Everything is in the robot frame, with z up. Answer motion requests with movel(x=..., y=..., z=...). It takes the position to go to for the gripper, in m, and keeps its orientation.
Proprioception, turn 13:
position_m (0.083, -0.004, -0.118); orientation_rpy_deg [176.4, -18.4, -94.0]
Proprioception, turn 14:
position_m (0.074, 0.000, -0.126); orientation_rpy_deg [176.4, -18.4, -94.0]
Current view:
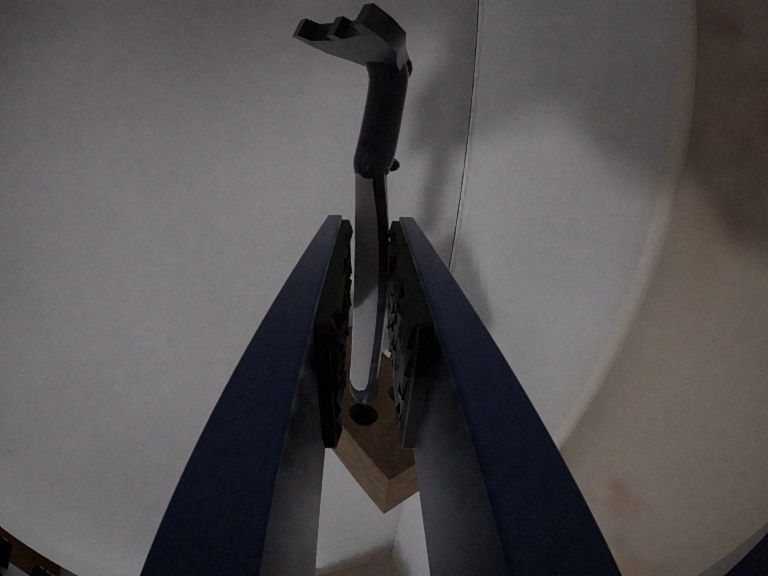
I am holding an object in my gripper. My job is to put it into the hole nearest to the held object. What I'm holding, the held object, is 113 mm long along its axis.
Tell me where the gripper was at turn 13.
(0.083, -0.004, -0.118)

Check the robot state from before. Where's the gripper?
(0.074, 0.000, -0.126)
